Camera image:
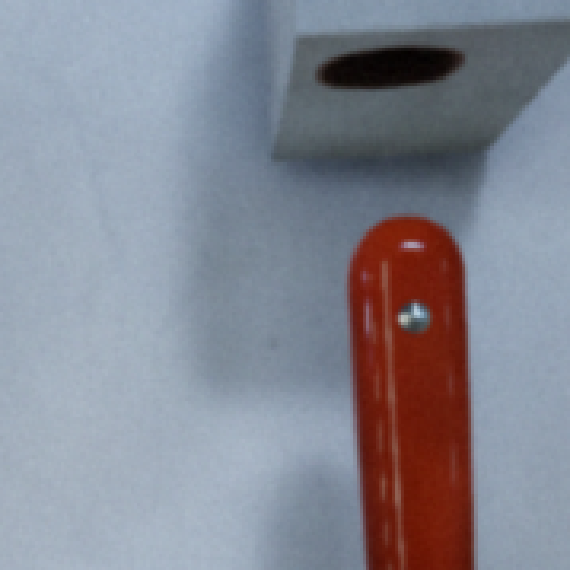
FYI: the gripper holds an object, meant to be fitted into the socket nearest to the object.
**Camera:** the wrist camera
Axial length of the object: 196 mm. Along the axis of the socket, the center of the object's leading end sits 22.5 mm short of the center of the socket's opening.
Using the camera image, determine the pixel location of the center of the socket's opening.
(389, 68)

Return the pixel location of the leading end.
(401, 216)

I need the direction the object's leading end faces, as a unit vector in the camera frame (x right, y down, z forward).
[-0.05, -1.00, -0.01]

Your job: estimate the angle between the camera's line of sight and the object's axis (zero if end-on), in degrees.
75

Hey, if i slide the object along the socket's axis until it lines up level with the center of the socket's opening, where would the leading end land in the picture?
(398, 68)

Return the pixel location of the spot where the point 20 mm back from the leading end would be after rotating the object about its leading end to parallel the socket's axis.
(404, 346)

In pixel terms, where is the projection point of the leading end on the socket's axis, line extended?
(392, 217)

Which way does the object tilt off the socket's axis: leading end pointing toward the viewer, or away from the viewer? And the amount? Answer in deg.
2° away

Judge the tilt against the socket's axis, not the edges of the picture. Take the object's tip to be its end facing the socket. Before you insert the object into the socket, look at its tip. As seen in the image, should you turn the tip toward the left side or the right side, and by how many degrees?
The right side, 2 degrees

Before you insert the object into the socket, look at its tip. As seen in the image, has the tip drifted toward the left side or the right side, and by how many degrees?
The left side, 2 degrees

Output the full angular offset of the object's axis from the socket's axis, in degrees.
3
